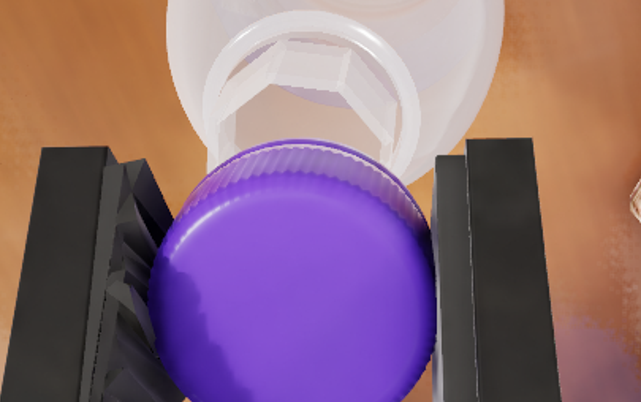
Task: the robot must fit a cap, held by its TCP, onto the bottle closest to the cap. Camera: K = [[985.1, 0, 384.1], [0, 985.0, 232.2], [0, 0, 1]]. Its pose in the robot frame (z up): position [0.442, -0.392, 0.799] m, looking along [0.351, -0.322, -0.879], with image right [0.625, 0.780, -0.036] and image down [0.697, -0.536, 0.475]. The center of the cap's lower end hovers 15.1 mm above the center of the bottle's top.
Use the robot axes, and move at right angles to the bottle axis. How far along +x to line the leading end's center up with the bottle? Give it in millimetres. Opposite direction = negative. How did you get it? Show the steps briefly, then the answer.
Move right ≈ -3.4 mm, along [0.80, 0.60, 0.00]
Move to the far side ≈ -4.8 mm, along [0.60, -0.80, 0.00]
x: -3.4 × 0.8 + -4.8 × 0.6 = -5.6 mm
So: -5.6
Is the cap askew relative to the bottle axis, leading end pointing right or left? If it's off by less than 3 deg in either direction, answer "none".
none
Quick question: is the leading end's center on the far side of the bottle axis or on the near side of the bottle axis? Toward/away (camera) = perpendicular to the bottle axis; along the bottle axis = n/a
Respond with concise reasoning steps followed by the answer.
Leading end at (304, 261), bottle at (298, 163)
Gap along the axis ≈ 15.1 mm
Pushed straight on, it lands at (317, 202)
Its miss has a component of 34.1 px to the far side
Scale that way ≈ 7.02 px/mm
Offset = 34.1 / 7.02 = 4.9 mm
So: far side
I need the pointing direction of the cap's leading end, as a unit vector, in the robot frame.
[0.10, -0.14, -0.99]
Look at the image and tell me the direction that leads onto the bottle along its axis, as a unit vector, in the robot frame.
[0.00, 0.00, -1.00]
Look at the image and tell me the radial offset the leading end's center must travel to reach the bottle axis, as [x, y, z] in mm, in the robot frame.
[-5.6, 1.8, 0.0]
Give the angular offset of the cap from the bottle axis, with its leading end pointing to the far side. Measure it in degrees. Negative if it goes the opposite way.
10
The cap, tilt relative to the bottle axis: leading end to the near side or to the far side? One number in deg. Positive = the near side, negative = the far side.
-10
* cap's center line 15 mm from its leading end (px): (294, 313)
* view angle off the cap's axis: 21 deg
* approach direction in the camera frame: [0.04, -0.48, 0.88]
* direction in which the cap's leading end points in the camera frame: [-0.01, -0.33, 0.95]
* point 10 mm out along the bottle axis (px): (289, 198)
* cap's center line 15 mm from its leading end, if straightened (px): (288, 334)
